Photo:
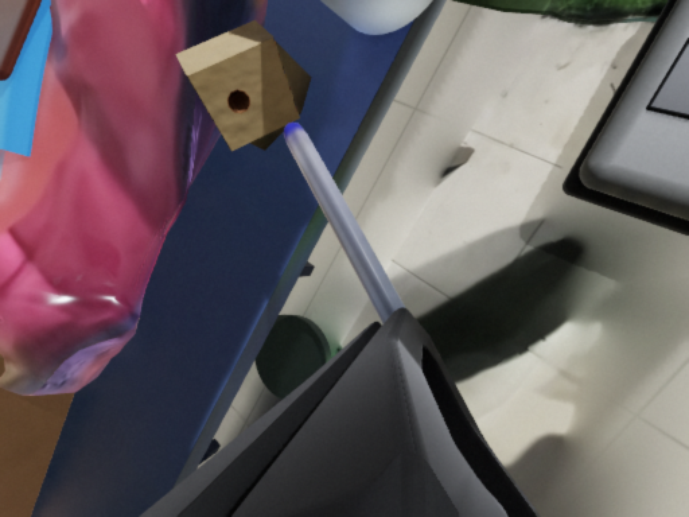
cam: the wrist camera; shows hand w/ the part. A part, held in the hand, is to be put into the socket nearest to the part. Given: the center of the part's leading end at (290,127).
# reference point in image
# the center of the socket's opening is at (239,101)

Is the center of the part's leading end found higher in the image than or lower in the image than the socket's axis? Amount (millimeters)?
higher, 2 mm
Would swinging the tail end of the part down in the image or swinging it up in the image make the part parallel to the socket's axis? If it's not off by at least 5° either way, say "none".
up
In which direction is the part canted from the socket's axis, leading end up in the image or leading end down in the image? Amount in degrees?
up, 19.1°
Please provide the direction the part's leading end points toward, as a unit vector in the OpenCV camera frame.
[-0.46, -0.85, 0.25]
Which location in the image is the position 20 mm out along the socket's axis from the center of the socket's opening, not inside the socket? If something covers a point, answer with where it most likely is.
(252,121)
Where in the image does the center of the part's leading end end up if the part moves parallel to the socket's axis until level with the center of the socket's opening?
(261,91)
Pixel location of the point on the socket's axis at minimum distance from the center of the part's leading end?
(264,139)
